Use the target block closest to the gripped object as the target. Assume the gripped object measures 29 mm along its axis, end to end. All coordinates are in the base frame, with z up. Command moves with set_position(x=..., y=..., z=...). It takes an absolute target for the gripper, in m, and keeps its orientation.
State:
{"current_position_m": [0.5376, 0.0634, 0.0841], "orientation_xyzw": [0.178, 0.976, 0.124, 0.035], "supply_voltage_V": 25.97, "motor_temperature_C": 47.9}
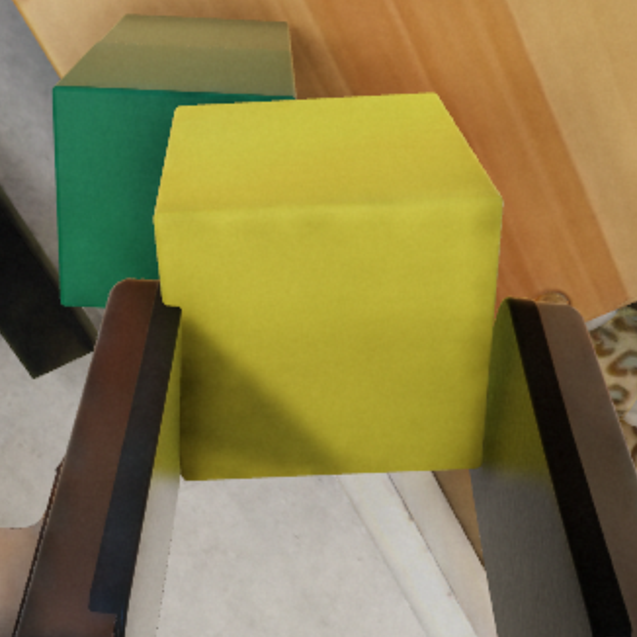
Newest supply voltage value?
25.97 V
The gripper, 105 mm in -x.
set_position(x=0.4326, y=0.0634, z=0.0841)
